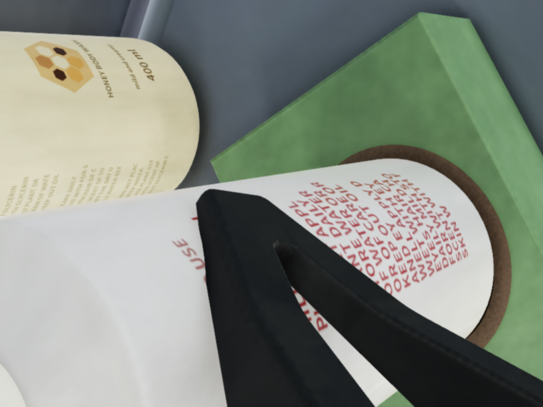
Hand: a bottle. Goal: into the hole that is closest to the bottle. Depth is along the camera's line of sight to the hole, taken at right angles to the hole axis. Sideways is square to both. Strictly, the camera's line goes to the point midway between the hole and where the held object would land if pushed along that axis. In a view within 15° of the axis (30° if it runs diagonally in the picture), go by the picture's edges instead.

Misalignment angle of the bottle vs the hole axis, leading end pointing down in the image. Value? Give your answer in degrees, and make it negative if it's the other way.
0
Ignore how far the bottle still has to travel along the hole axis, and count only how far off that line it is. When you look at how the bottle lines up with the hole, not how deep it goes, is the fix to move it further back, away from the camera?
Yes
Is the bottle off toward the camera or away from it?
toward
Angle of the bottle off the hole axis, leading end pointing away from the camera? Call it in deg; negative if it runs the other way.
3
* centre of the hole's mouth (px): [397, 260]
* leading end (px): [397, 258]
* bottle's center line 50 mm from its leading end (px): [306, 296]
